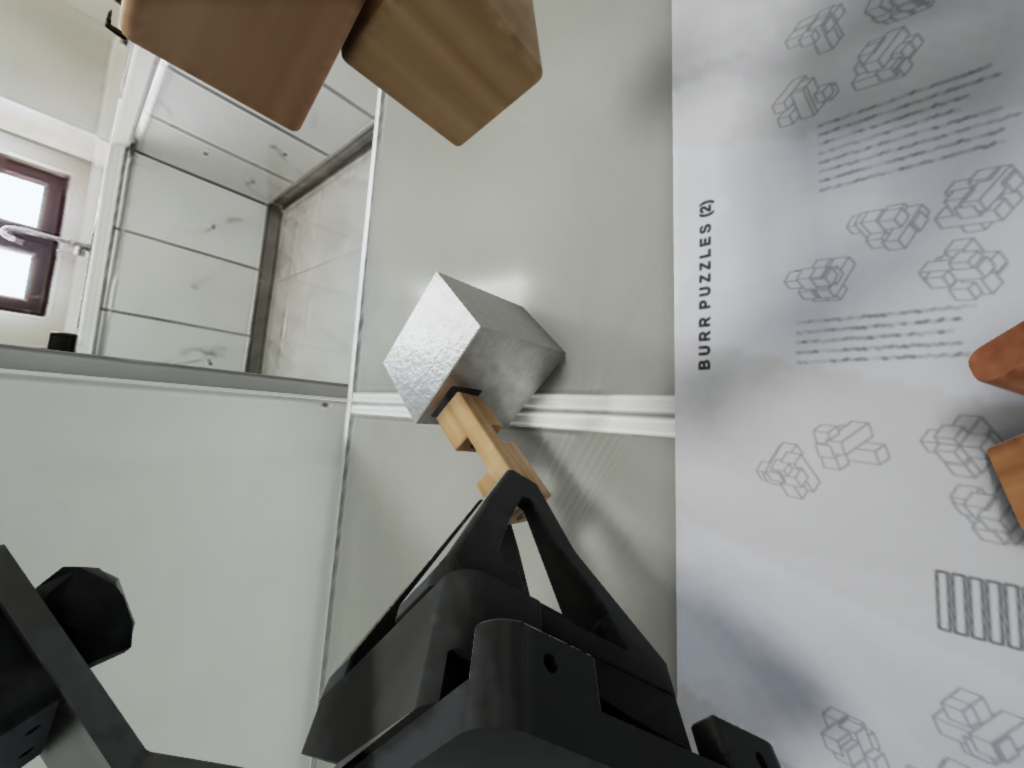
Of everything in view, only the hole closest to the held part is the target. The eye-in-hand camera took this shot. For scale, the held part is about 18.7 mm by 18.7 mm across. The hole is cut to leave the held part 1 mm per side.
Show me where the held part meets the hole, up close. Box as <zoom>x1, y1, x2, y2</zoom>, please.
<zoom>390, 330, 540, 480</zoom>
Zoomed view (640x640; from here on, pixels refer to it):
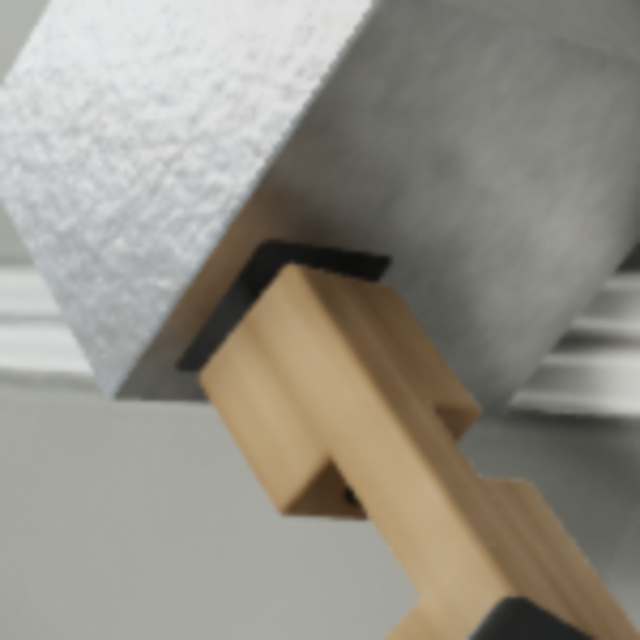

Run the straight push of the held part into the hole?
Not yet. Turn the held part 5.5° counterclockwise, as seen from its rear end. Then push it straight in.

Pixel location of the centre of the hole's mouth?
[285, 313]

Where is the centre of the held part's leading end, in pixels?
[295, 328]

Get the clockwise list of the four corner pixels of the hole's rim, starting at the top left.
[263, 238], [395, 257], [306, 379], [171, 371]

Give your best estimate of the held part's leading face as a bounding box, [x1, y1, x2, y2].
[191, 257, 395, 392]

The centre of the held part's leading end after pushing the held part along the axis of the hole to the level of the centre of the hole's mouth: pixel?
[287, 315]
